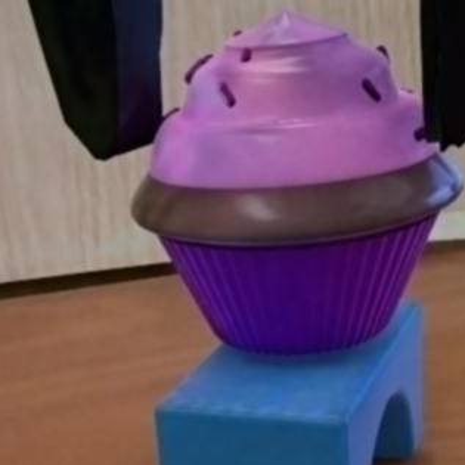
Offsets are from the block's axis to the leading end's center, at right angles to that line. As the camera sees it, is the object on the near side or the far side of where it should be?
the far side
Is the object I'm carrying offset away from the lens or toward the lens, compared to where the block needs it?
It's offset away from the lens.
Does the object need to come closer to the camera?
Yes.
